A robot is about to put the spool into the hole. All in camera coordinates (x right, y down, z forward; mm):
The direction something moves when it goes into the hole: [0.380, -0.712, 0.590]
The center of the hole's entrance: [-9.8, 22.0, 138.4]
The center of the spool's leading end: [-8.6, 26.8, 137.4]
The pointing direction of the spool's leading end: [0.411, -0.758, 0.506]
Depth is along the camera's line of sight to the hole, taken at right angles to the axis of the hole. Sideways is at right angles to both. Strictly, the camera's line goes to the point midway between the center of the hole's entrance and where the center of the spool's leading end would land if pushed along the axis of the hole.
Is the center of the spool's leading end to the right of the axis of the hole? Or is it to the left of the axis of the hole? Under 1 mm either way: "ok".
Right

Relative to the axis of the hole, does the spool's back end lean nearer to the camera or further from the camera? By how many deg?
5.8 degrees further

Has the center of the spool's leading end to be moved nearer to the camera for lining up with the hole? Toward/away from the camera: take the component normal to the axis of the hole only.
Yes

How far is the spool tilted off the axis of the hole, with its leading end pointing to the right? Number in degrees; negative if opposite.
+0.5
